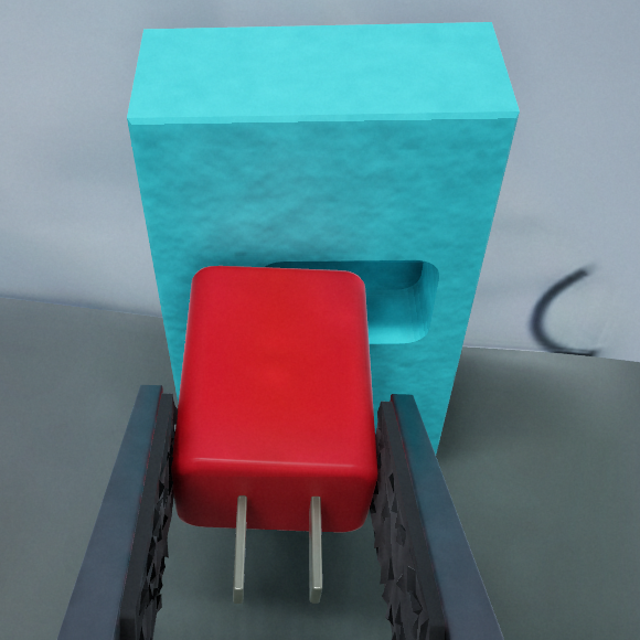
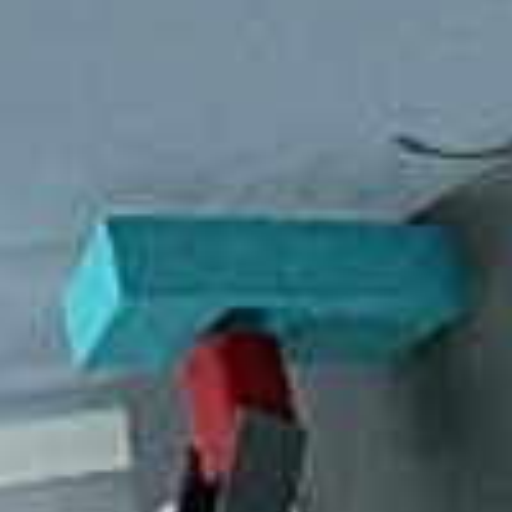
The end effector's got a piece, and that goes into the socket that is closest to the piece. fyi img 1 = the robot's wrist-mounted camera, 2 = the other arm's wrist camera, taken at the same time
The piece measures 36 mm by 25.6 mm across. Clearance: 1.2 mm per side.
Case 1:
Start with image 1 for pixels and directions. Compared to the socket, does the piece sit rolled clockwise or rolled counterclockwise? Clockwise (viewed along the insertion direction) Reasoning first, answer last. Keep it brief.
Across its leading end, its midline runs from [194, 300] to [359, 306]
Matched to the socket, that would run from [194, 303] to [360, 304]
So it's rolled about 3° clockwise
=> clockwise

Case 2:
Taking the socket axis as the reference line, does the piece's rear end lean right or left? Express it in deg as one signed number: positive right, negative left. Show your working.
Leading end at [276, 303]
50 mm back along its center line: [272, 521]
If it were straight, that would be at [277, 519]
The difference has a component of 5.1 px left
At about 5.66 px/mm, that's 5.1 / 5.66 = 0.9 mm
Its rear end leans asin(0.9 / 50) = 1° that way, so its leading end points right
=> -1

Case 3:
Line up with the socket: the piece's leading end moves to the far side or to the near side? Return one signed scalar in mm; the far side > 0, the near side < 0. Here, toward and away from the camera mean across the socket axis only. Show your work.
Image 1: leading end at [276, 303], socket at [345, 304]
Image 2: leading end at [229, 347], socket at [249, 326]
Let g be the gap along the axis, d the offset away from image 1's camera, and s the offset to the right in image 1
s ≈ -14.9 mm
In image 1 it looks -1.2 mm out along the axis: 0.76 g + 0.65 d + 0.03 s = -1.2
In image 2 it looks -8.5 mm across the axis (right is positive): 0.93 d + 0.36 s = -8.5
Solving: g = 1.9 mm, d = -3.4 mm
=> 3.4

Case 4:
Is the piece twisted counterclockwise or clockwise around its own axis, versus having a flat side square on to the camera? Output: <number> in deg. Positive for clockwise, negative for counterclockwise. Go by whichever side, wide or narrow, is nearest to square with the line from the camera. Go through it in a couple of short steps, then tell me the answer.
Across its leading end, its midline runs from [194, 300] to [359, 306]
Square to the camera, that would run from [194, 301] to [360, 305]
So it's rolled about 1° clockwise
=> 1

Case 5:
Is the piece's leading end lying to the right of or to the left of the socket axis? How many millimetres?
left, 14.9 mm

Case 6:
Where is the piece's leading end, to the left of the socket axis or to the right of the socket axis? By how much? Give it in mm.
left, 14.9 mm
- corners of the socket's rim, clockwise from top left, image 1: [256, 261], [442, 259], [426, 343], [260, 344]
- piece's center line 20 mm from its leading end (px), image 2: [240, 399]
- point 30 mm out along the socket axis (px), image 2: [266, 408]
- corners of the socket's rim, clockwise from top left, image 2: [228, 305], [309, 306], [269, 345], [193, 346]
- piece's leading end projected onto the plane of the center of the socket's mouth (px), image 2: [228, 342]
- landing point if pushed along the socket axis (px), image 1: [276, 296]

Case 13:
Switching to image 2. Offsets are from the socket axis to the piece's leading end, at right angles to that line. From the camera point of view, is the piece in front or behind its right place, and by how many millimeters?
Behind, 12.8 mm

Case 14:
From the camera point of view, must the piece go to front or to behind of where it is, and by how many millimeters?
To front, 12.8 mm
